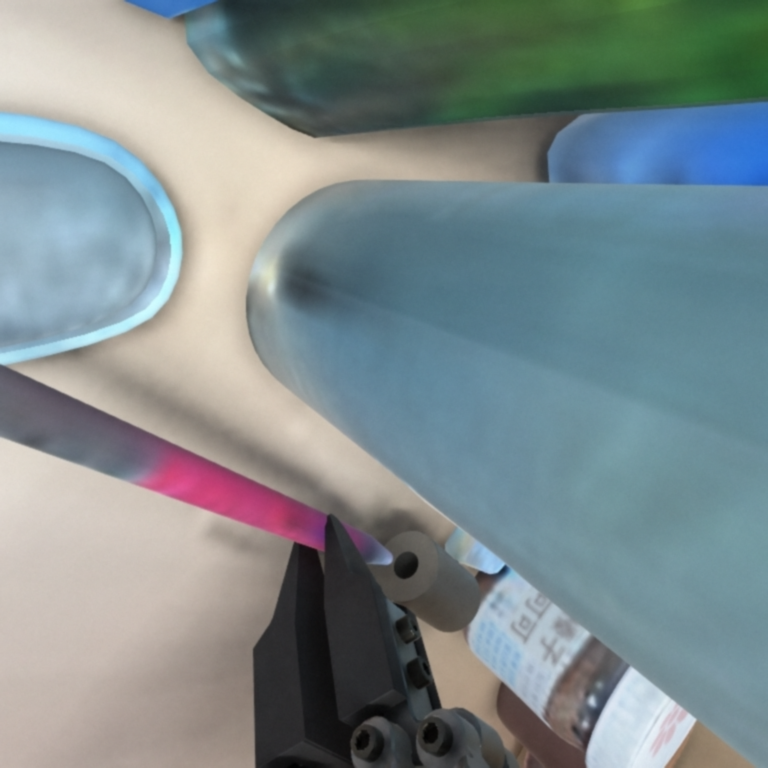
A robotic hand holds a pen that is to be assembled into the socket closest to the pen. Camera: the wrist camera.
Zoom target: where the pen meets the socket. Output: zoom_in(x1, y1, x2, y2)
zoom_in(350, 500, 450, 600)
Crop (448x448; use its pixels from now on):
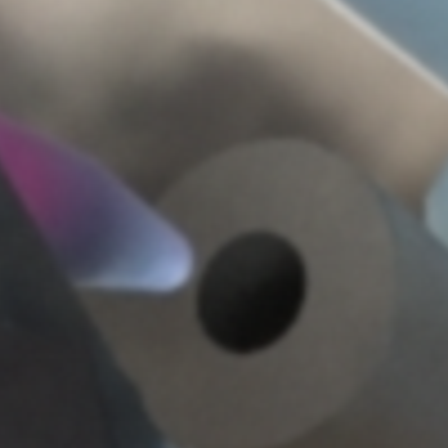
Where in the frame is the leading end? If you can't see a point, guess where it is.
(167, 261)
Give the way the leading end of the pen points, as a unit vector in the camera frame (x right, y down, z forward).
[0.42, 0.42, 0.80]
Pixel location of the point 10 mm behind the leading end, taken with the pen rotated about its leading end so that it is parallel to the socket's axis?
(103, 213)
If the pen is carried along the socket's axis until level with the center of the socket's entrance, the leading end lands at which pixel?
(237, 312)
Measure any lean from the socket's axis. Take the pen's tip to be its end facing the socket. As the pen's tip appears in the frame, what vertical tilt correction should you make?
Tip tilted down
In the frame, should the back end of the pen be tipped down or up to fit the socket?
up
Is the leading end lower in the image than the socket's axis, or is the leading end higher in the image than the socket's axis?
lower
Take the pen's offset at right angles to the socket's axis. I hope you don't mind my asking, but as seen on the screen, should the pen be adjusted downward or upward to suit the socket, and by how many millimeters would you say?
Upward, 2.0 mm
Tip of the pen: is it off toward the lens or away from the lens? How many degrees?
Away from the lens, 10°
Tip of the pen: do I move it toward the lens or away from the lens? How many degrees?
Toward the lens, 10°
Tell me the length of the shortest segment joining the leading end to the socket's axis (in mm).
2.0 mm
